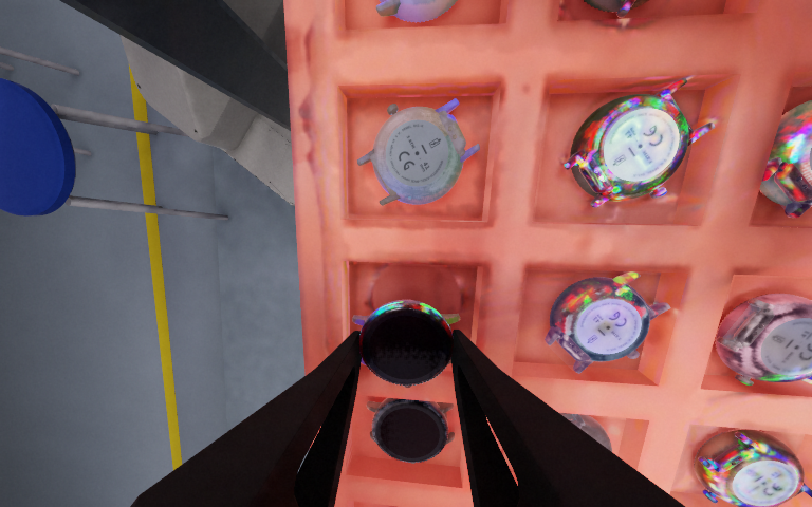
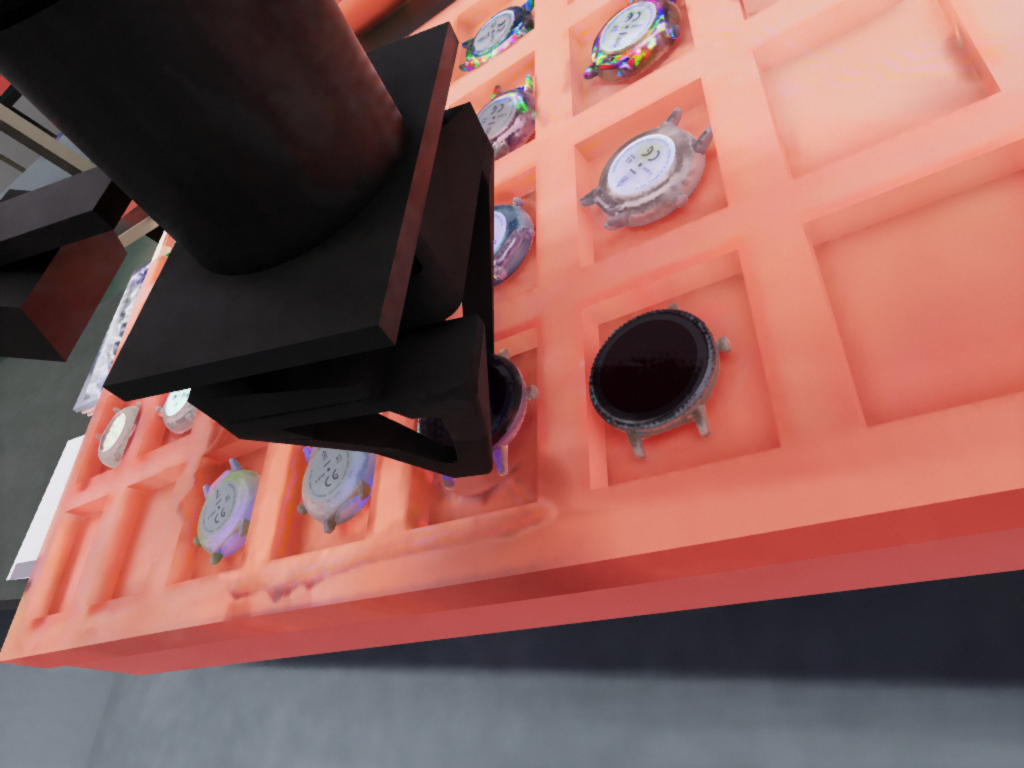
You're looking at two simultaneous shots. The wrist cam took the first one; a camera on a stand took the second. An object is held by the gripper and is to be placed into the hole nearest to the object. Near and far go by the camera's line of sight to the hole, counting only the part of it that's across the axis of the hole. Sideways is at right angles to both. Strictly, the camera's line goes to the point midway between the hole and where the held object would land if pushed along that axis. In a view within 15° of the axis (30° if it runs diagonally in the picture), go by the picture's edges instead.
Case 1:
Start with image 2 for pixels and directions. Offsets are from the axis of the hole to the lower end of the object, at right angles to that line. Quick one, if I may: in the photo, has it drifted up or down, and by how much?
Up, 4.1 mm

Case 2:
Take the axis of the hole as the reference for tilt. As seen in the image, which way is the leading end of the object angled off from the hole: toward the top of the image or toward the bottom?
bottom

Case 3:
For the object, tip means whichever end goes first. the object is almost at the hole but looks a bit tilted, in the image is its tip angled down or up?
its tip is angled down.

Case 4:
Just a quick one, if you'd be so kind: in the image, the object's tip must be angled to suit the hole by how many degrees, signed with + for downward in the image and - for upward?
-5°

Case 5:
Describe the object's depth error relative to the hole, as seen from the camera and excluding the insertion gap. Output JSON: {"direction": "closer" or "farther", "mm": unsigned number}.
{"direction": "closer", "mm": 5.6}
